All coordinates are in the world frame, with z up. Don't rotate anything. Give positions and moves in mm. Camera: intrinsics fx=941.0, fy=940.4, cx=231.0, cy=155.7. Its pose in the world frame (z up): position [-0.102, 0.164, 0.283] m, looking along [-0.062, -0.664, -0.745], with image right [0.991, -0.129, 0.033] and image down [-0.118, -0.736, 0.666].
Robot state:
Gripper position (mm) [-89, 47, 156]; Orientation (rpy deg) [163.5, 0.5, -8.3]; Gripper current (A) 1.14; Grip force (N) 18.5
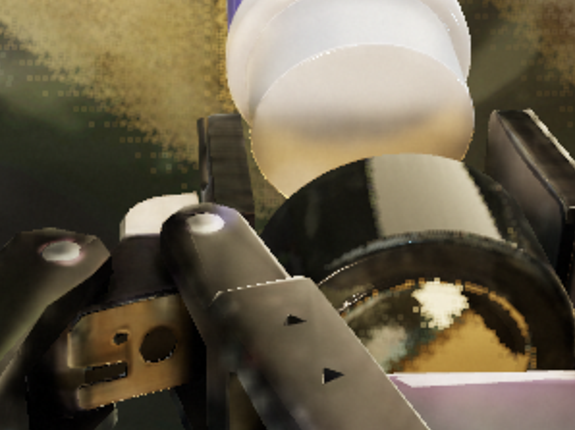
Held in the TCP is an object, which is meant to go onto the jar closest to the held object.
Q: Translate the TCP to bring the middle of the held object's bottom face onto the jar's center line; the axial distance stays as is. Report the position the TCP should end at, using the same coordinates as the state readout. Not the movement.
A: [-90, 54, 156]

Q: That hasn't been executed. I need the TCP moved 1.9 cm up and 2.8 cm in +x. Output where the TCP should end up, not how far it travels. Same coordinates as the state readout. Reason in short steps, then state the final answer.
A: Now at [-89, 47, 156]
Move by [28, 0, 19]
x: -89 + 28 = -61
y: 47 + 0 = 47
z: 156 + 19 = 175
Answer: [-61, 47, 175]

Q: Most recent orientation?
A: [163.5, 0.5, -8.3]
